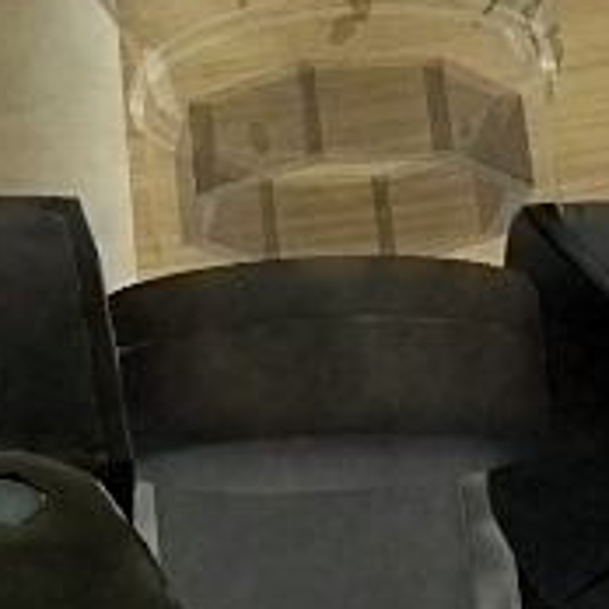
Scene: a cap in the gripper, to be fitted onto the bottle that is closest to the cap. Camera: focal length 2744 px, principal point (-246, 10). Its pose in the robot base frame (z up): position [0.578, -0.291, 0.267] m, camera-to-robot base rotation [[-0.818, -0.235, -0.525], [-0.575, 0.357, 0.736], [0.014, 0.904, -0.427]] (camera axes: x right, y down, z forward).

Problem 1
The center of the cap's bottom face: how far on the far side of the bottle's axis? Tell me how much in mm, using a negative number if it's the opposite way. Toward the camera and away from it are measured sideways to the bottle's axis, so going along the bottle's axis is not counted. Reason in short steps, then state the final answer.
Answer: Leading end at (308, 302), bottle at (354, 216)
Gap along the axis ≈ 5.1 mm
Pushed straight on, it lands at (299, 223)
Its miss has a component of 1.7 px away from the camera
Scale that way ≈ 5.8 px/mm
Offset = 1.7 / 5.8 = 0.3 mm
Answer: 0.3

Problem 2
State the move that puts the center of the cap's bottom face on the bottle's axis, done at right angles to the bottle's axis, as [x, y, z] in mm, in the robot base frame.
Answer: [-1.9, -2.6, 0.0]

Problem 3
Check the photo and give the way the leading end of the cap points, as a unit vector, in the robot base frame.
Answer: [0.08, -0.10, -0.99]

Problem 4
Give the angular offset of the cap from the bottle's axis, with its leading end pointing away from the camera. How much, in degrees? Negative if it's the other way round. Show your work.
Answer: If it were straight, the cap would be seen about 71° from end-on
It's seen about 79° from end-on
Its back end leans 79 - 71 = 8° away from the camera, so its leading end points towards the camera
Answer: -8

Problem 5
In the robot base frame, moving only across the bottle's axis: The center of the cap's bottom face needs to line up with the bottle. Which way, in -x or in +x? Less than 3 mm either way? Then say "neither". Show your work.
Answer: Move right ≈ 3.2 mm, along [-0.67, -0.74, 0.00]
Move away from the camera ≈ -0.3 mm, along [-0.74, 0.67, 0.00]
x: 3.2 × -0.67 + -0.3 × -0.74 = -1.9 mm
Answer: neither

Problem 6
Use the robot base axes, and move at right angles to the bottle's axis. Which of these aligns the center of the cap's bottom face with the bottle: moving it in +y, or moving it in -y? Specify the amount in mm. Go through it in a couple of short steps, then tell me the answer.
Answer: Move right ≈ 3.2 mm, along [-0.67, -0.74, 0.00]
Move away from the camera ≈ -0.3 mm, along [-0.74, 0.67, 0.00]
y: 3.2 × -0.74 + -0.3 × 0.67 = -2.6 mm
Answer: 2.6 mm -y

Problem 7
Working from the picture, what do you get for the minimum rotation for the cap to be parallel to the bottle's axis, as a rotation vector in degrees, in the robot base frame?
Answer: [6, 4, 0]
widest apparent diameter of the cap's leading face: 453 px
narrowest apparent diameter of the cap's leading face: 89 px
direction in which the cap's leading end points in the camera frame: [-0.02, -0.95, 0.31]
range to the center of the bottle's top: 16.9 cm
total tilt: 7°
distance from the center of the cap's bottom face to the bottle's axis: 3.2 mm
